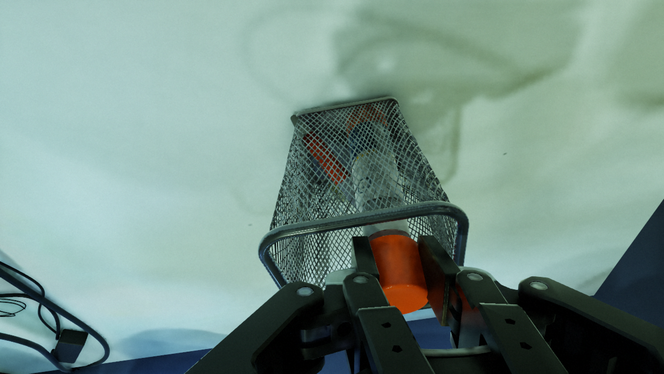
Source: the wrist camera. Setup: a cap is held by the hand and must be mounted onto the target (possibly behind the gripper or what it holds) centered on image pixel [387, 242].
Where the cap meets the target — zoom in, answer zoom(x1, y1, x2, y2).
zoom(320, 170, 480, 330)
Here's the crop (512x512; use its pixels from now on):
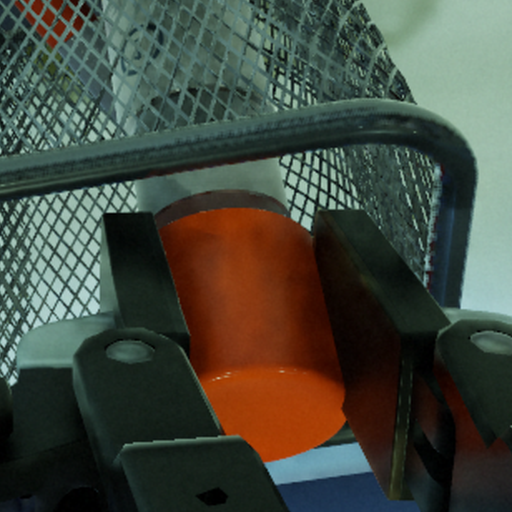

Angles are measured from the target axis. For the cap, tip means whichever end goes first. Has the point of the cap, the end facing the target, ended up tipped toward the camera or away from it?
Away from it

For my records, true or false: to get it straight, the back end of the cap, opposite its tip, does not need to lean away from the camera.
False

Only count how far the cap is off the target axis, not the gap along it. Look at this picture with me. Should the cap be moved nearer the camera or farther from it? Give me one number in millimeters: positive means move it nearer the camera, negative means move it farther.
-7.8 mm

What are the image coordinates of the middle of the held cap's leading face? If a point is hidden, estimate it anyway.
(222, 262)

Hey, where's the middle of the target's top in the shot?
(216, 233)

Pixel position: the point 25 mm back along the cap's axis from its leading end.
(250, 421)

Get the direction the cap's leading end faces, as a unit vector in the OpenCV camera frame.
[-0.04, -0.72, 0.70]

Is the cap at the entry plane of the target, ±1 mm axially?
no

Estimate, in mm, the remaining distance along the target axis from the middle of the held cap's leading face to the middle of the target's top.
10.1 mm

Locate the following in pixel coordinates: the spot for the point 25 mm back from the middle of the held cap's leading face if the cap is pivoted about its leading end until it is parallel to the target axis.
(253, 424)
